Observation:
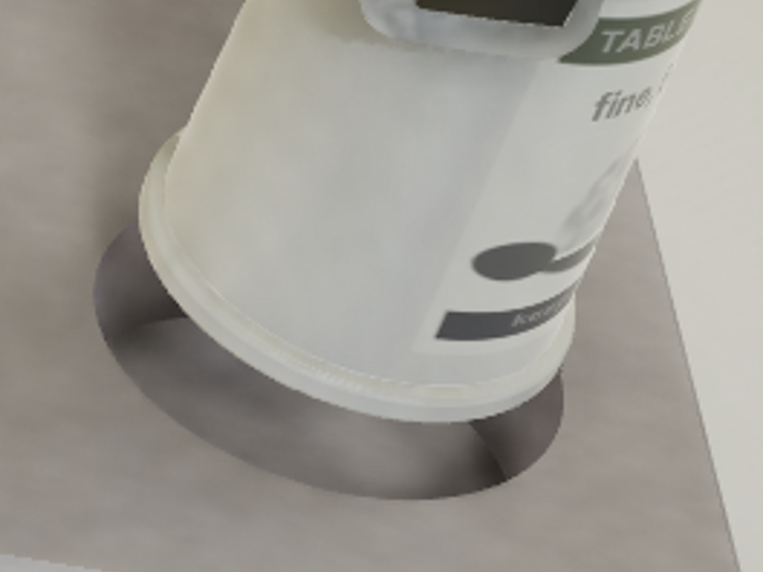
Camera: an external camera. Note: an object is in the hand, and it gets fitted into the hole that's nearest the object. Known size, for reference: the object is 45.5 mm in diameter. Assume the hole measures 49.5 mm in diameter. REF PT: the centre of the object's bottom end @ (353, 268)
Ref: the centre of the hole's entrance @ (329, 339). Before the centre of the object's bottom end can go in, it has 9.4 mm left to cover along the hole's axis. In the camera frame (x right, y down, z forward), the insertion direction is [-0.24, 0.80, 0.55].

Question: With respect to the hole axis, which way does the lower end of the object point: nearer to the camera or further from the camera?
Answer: further
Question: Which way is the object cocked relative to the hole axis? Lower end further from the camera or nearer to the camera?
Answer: further
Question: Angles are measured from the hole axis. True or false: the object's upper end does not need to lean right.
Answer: true
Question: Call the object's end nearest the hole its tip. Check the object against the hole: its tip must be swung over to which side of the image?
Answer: Right
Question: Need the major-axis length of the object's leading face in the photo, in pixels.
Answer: 453 px
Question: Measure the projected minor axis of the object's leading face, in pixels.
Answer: 260 px
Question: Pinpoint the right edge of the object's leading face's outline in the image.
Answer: (563, 355)
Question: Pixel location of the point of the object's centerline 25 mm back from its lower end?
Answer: (438, 76)
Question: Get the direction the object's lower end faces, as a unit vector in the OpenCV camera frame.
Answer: [-0.29, 0.76, 0.58]
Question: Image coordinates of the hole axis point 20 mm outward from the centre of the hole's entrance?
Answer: (384, 182)
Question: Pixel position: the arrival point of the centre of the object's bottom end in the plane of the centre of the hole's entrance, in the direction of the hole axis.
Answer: (327, 341)
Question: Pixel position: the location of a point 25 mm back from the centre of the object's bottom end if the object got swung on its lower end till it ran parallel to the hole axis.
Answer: (423, 65)
